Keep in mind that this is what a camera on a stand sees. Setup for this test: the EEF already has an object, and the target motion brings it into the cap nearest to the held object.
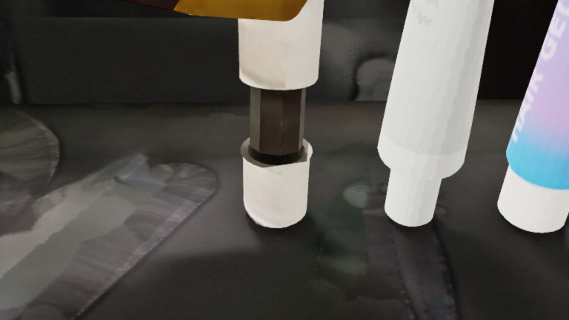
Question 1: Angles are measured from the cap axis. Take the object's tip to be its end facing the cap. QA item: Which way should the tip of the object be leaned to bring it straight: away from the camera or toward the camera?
The tip should be leaned 8.8° away from the camera.
